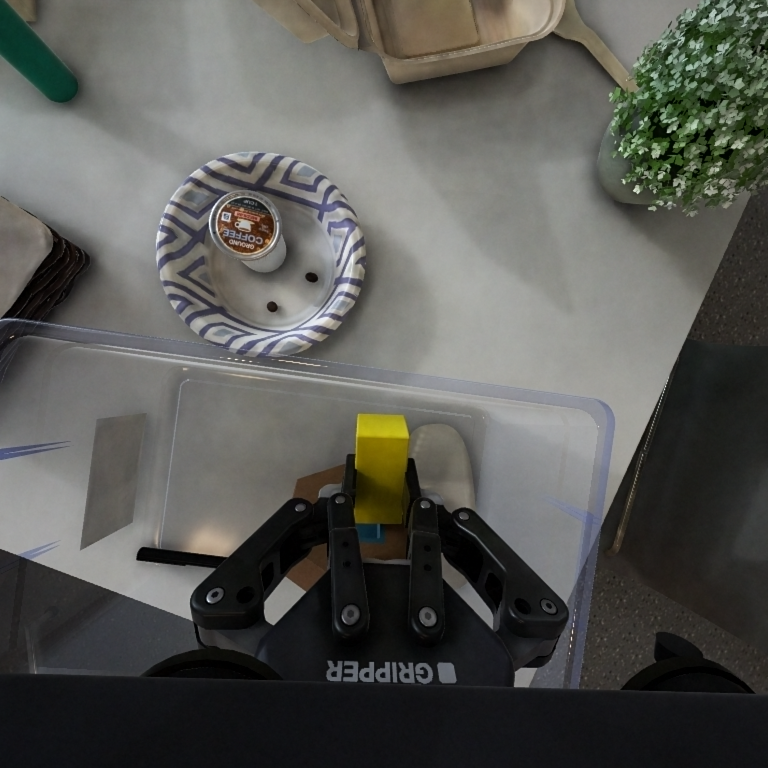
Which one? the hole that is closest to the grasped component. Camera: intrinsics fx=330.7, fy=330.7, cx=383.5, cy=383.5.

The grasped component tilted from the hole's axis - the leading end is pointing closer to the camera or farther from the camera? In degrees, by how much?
Closer, 13°
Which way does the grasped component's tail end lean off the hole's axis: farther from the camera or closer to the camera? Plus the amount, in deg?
Farther, 13°
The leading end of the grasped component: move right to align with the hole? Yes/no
No
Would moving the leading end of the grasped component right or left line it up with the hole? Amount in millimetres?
Left, 14.5 mm
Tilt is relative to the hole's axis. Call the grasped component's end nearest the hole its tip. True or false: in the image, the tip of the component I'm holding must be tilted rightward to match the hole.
False
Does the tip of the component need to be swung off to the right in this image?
No.
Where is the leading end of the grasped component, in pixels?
(376, 508)
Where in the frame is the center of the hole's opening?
(353, 512)
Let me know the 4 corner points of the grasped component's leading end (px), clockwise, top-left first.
(354, 492), (397, 493), (401, 525), (352, 524)
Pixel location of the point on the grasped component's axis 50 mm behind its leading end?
(381, 439)
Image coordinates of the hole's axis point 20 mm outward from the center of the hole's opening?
(356, 491)
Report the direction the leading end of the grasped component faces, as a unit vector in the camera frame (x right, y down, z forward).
[-0.06, 0.94, 0.33]
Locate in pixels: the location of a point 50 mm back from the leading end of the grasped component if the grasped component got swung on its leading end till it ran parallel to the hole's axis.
(388, 451)
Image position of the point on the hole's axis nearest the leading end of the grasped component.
(354, 504)
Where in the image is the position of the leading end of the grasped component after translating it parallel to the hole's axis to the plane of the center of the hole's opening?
(375, 515)
